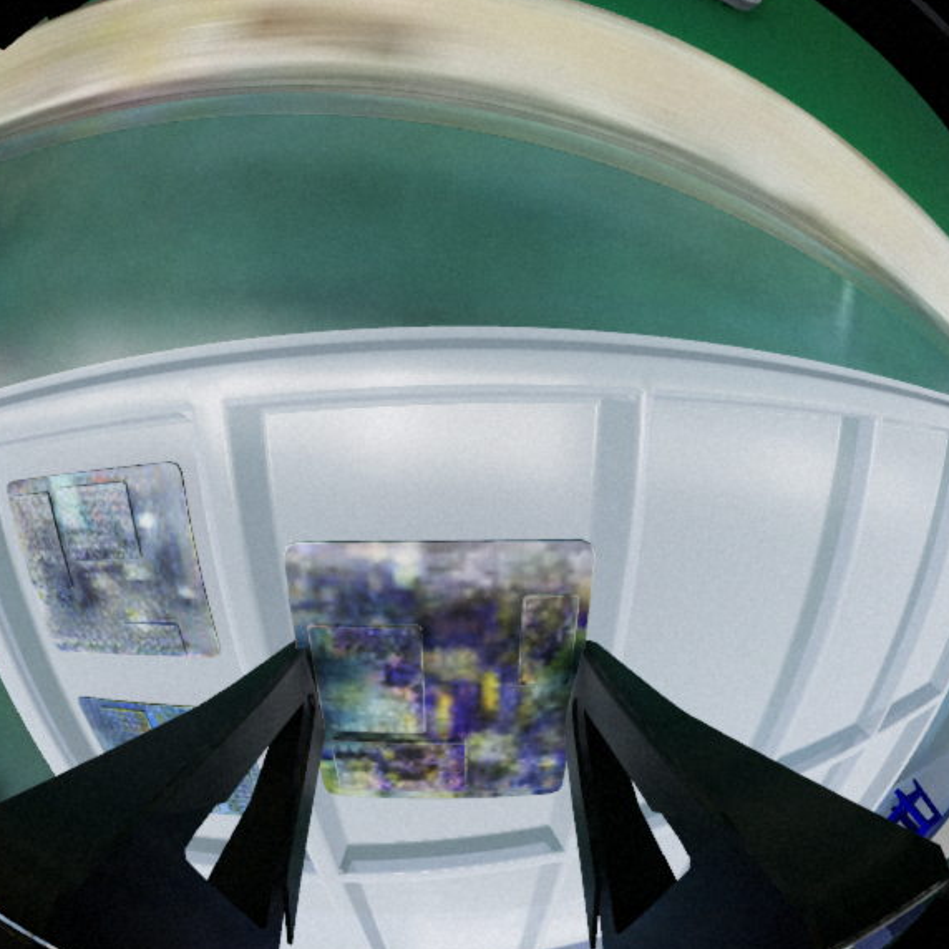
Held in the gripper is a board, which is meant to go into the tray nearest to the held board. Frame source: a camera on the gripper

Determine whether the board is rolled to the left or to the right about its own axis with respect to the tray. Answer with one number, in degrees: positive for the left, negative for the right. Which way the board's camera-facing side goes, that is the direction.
-1
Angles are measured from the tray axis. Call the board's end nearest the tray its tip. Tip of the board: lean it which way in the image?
Left
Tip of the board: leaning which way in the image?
Right
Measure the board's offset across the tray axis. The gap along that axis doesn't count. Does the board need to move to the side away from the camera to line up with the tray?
Yes
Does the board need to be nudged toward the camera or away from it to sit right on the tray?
Away from it
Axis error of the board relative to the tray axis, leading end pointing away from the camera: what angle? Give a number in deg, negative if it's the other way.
4
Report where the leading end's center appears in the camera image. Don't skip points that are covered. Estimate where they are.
(440, 691)
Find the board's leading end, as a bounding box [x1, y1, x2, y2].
[282, 538, 595, 791]
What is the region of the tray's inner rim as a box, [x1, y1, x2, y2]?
[223, 391, 642, 875]
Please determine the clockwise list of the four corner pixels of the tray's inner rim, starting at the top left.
(223, 404), (642, 391), (566, 852), (337, 875)
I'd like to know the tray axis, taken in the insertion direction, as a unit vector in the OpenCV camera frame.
[-0.13, -0.33, 0.94]
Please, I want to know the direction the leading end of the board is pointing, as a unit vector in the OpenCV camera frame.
[-0.02, -0.27, 0.96]
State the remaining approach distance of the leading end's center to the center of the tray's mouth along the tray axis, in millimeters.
20.7 mm
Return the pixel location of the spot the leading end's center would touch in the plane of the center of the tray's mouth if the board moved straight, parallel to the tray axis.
(432, 637)
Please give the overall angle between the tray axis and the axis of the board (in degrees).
7°
